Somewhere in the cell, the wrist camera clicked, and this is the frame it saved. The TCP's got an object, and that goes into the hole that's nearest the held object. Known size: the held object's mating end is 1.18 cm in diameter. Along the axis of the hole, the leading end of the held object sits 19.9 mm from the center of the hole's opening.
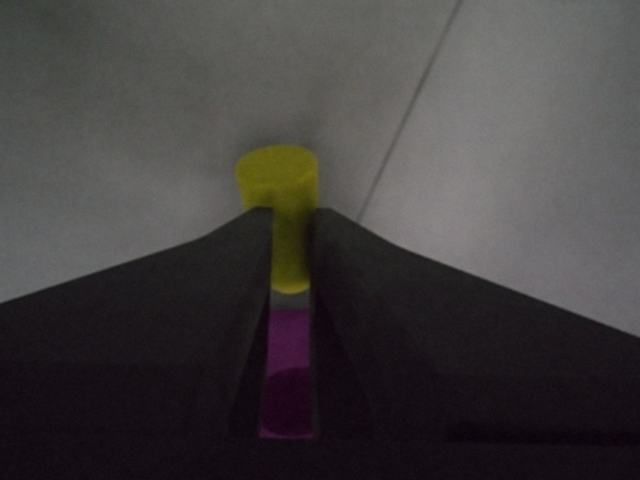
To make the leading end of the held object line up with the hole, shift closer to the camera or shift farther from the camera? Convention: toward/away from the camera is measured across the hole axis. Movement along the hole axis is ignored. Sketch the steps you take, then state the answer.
Leading end at (293, 286), hole at (296, 400)
Gap along the axis ≈ 19.9 mm
Pushed straight in, it lands at (305, 366)
Its miss has a component of 31.4 px farther from the camera
Scale that way ≈ 3.97 px/mm
Offset = 31.4 / 3.97 = 7.9 mm
Final answer: Closer

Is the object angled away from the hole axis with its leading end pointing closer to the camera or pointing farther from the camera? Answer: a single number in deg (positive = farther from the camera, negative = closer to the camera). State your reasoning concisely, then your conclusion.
If it were straight, the object would be seen about 51° from end-on
It's seen about 52° from end-on
Its tail end leans 52 - 51 = 1° farther from the camera, so its leading end points closer to the camera
Final answer: -1

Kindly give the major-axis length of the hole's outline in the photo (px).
89 px

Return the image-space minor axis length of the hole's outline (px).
68 px

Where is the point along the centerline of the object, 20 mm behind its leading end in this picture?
(279, 188)

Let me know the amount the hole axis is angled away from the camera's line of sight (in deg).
42°

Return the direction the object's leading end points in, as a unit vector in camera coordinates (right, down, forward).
[0.09, 0.82, 0.57]
